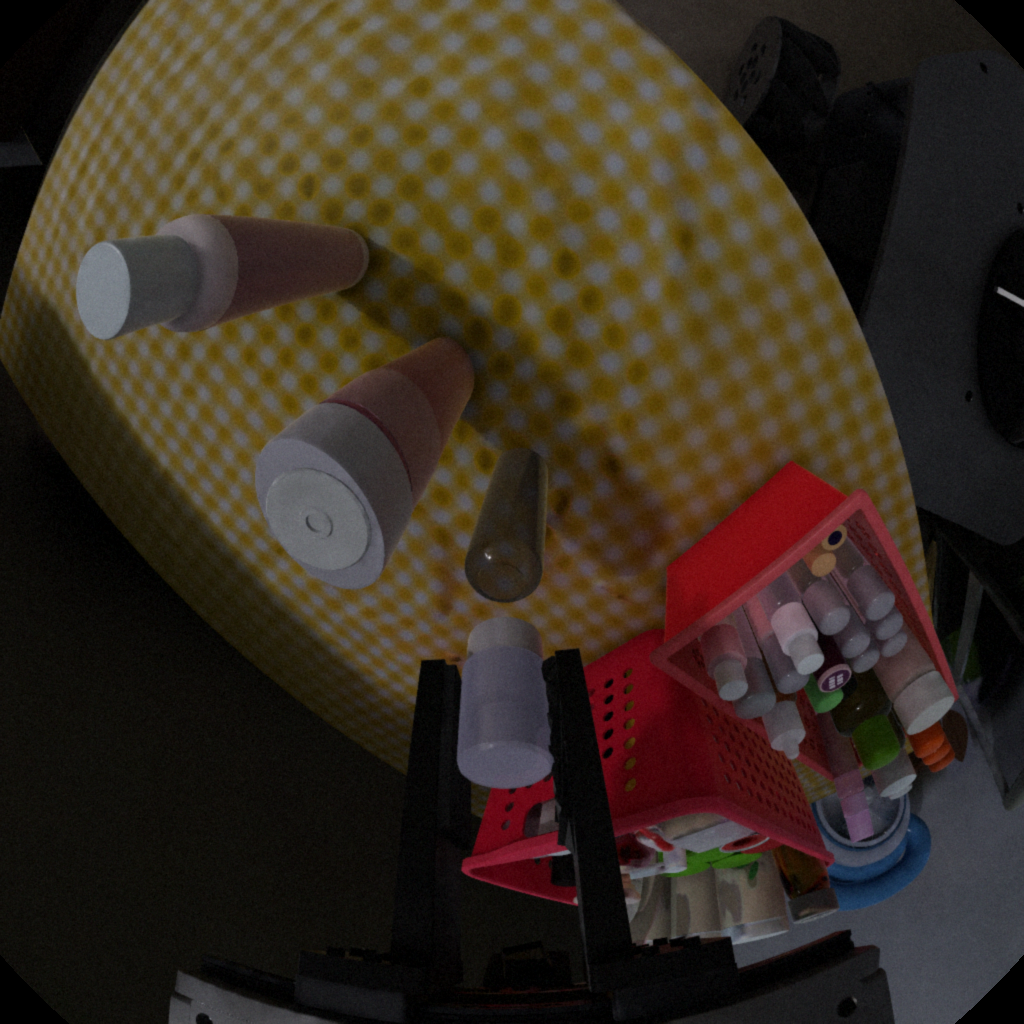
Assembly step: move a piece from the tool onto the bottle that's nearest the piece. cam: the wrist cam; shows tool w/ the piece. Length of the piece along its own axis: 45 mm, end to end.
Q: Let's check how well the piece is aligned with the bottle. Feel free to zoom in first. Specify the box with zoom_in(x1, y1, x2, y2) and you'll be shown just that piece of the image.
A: zoom_in(350, 470, 640, 760)
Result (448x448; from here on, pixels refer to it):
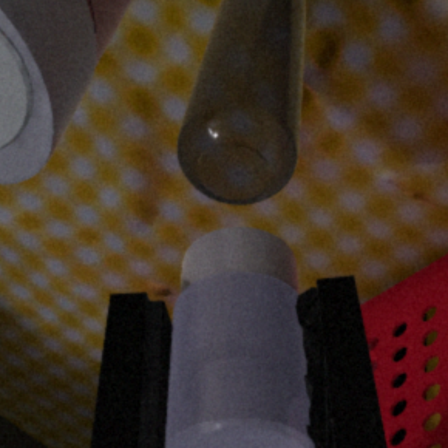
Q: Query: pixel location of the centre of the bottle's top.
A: [232, 175]
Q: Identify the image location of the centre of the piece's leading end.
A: [239, 268]
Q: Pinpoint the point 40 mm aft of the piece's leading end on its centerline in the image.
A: [239, 437]
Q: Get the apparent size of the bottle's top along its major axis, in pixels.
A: 75 px
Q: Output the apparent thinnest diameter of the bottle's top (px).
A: 58 px
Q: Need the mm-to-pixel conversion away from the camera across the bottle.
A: 3.2
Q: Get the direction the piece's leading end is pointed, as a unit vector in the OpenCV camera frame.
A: [-0.01, -0.49, 0.87]
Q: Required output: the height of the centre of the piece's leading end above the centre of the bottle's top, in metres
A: 0.0322 m
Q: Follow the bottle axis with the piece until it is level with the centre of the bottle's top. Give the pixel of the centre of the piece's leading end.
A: [254, 170]
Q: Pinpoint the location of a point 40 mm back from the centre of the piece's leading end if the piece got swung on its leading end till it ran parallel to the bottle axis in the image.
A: [213, 438]
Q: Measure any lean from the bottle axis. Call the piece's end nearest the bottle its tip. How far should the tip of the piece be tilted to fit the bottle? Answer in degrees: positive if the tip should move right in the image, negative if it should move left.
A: +6.0°
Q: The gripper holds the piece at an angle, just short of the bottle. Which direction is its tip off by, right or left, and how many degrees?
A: Left, 6.0 degrees
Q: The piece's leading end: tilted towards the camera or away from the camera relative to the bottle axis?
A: away
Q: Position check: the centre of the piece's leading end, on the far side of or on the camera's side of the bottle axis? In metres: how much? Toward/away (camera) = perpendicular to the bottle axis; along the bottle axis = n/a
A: camera's side, 0.0027 m
